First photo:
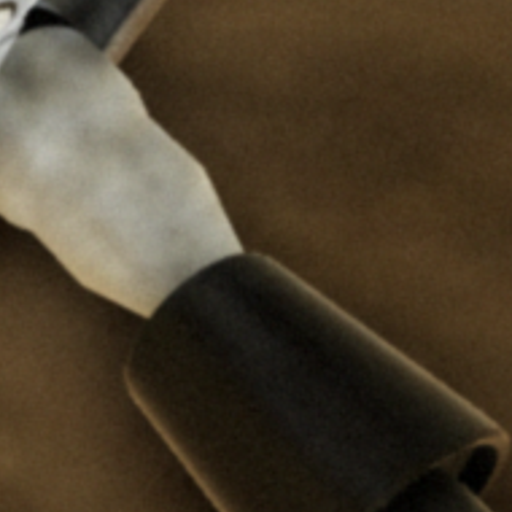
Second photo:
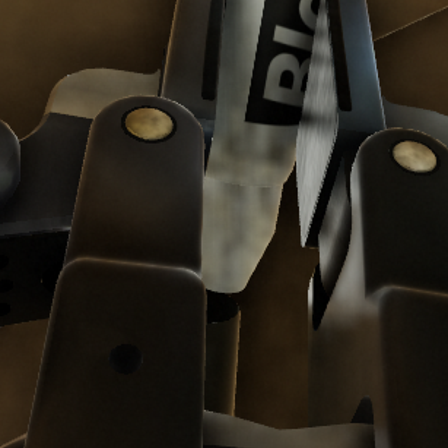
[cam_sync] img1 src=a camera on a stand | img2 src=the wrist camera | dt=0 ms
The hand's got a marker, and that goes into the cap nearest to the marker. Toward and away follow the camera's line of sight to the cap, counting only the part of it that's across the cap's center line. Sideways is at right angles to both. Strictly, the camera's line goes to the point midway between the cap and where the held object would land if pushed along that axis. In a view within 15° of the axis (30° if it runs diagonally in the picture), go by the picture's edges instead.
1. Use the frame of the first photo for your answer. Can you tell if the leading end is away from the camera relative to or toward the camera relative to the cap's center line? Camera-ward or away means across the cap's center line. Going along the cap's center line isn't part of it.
away

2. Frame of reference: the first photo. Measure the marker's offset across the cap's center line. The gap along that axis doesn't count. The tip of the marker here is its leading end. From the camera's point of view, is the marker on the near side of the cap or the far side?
The far side.

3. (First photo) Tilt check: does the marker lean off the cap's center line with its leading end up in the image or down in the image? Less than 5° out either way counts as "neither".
neither

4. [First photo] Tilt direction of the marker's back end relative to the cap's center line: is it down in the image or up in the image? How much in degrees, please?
1° up

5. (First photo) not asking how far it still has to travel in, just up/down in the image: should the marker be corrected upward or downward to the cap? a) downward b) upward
a

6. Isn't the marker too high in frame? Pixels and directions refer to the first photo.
Yes

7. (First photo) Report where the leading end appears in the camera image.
(213, 298)

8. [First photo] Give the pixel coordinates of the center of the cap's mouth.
(201, 329)

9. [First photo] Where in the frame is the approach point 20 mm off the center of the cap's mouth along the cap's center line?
(55, 185)

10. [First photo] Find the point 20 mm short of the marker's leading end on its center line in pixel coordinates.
(74, 159)

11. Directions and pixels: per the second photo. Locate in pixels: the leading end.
(220, 282)

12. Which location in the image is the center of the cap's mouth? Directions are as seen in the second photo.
(193, 304)

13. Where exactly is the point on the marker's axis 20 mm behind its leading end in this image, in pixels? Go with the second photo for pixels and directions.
(240, 164)

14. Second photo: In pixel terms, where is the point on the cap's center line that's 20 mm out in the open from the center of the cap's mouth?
(211, 183)

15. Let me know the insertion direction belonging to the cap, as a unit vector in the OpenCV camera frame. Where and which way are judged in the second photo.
[-0.15, 0.98, 0.16]

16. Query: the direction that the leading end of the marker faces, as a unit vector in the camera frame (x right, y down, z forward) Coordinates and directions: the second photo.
[-0.17, 0.97, 0.17]

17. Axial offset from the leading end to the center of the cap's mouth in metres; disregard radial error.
0.003 m

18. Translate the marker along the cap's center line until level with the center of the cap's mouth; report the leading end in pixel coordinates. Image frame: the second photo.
(217, 301)

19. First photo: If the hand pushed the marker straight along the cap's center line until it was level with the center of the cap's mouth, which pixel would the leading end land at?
(238, 322)
